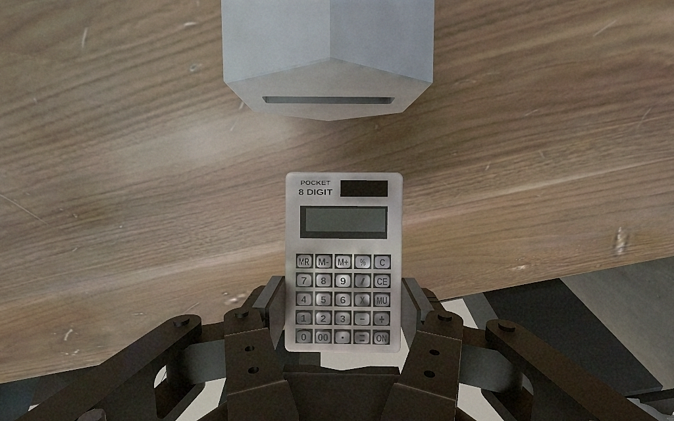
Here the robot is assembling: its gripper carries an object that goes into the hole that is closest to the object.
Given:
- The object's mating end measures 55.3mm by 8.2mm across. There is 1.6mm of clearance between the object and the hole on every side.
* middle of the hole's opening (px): [328, 100]
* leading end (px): [344, 172]
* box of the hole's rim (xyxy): [261, 96, 395, 104]
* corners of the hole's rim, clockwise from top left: [261, 96], [395, 97], [390, 104], [266, 103]
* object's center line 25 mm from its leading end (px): [343, 224]
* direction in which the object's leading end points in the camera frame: [0.01, -1.00, -0.01]
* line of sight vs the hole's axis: 75°
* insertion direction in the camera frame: [0.00, -1.00, -0.08]
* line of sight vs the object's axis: 84°
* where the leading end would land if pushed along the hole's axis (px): [344, 103]

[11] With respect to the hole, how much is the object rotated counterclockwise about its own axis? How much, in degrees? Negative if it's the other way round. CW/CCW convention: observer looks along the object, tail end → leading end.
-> 3

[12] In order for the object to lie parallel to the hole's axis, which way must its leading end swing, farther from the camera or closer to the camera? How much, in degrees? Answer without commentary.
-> 4° closer

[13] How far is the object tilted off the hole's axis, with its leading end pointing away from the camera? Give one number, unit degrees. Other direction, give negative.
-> 4

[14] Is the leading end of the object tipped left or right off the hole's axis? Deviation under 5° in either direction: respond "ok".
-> ok

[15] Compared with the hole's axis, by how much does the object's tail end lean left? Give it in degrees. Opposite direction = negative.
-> 1

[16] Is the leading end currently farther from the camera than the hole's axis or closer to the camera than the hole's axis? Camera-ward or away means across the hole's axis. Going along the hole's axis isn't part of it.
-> farther

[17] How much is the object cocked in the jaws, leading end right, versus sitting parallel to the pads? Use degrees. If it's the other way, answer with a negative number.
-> 0
